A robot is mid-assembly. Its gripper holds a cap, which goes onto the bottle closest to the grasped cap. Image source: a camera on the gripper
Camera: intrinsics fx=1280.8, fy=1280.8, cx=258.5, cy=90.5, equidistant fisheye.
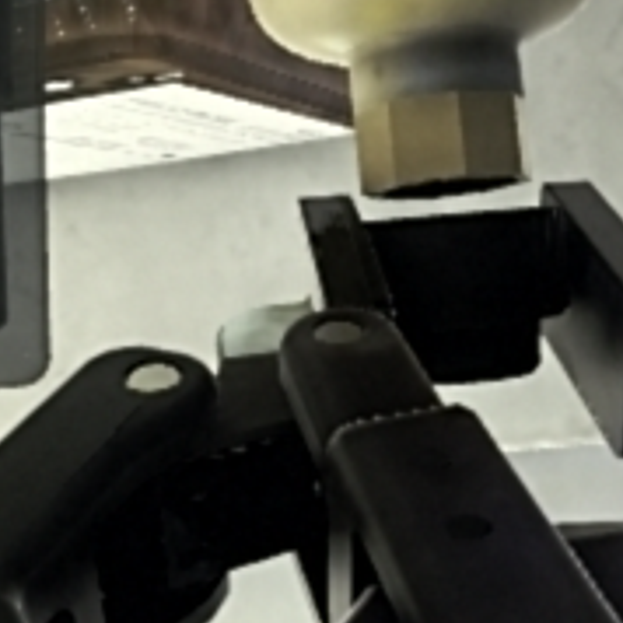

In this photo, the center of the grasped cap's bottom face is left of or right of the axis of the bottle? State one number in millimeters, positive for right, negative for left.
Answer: 0.7

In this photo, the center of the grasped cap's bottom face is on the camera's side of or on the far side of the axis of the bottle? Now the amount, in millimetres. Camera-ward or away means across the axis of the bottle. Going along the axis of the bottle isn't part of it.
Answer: Can't tell exactly from this view: somewhere between 10.0 mm to the camera's side and 5.0 mm to the far side. A closer look or another angle would help.

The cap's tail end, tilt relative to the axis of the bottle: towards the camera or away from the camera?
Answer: Away

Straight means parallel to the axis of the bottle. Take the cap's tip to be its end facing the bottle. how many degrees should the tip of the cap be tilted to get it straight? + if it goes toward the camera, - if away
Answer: -5°
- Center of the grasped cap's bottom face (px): (455, 214)
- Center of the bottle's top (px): (447, 188)
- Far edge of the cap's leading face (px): (455, 216)
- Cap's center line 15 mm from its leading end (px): (464, 332)
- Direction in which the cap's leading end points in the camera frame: [-0.07, -0.99, 0.12]
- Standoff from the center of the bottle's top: 3.3 mm
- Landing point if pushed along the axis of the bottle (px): (452, 188)
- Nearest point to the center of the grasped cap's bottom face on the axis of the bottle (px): (450, 214)
